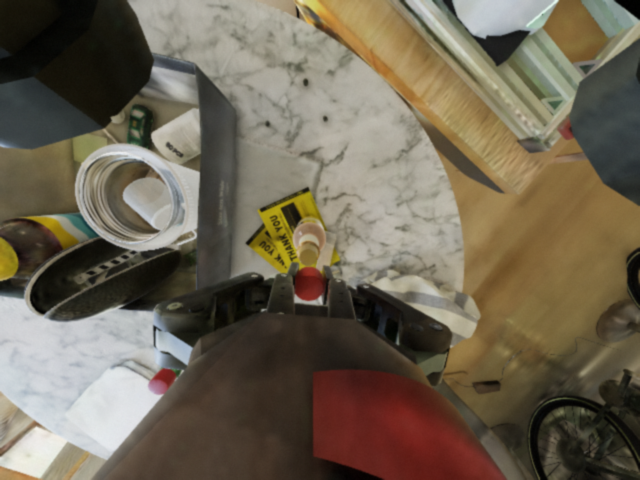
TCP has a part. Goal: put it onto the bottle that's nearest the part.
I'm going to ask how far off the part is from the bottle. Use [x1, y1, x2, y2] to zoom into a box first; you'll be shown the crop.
[250, 210, 350, 310]
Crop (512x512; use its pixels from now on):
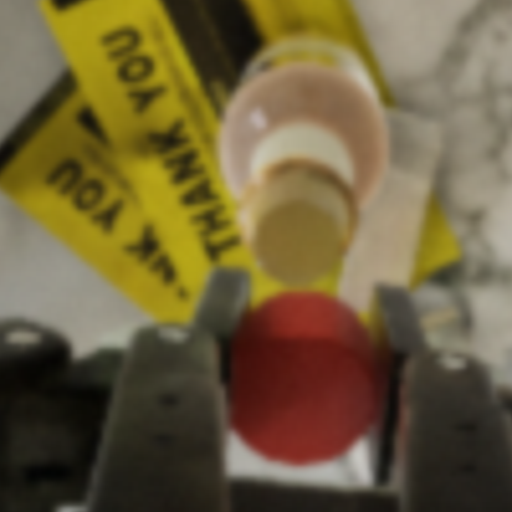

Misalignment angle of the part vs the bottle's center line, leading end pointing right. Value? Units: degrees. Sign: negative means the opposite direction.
0

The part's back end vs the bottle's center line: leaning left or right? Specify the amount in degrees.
0°
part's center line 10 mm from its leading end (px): (301, 386)
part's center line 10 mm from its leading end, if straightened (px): (301, 378)
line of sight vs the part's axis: 32°
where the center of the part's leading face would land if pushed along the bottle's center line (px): (304, 278)
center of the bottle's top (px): (296, 244)

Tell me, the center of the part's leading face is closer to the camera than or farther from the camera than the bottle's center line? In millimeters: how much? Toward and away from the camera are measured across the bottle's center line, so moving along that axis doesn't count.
7.1 mm farther

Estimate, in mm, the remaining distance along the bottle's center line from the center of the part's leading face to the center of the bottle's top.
Can't tell exactly at this size: probably 28 to 49 mm. A closer look would settle it.
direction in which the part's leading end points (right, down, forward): [-0.03, -0.35, 0.93]
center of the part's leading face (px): (302, 351)
